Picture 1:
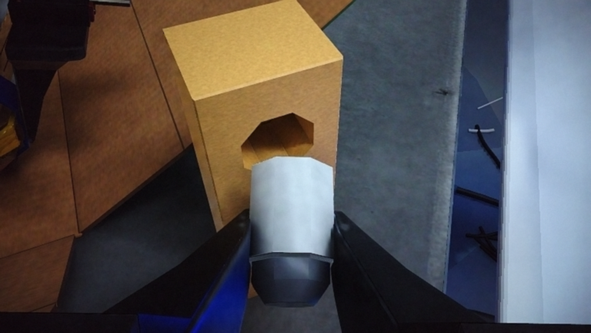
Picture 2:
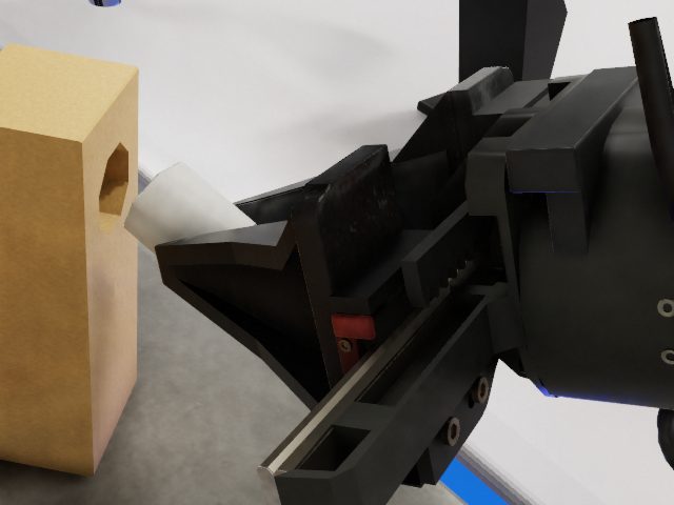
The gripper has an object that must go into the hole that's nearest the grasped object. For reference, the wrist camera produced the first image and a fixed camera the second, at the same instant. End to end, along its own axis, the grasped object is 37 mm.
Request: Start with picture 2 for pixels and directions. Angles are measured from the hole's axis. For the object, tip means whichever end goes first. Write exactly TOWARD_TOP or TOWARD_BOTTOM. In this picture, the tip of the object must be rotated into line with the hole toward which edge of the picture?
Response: TOWARD_BOTTOM

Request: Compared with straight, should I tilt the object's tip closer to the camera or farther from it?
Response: Closer to the camera.
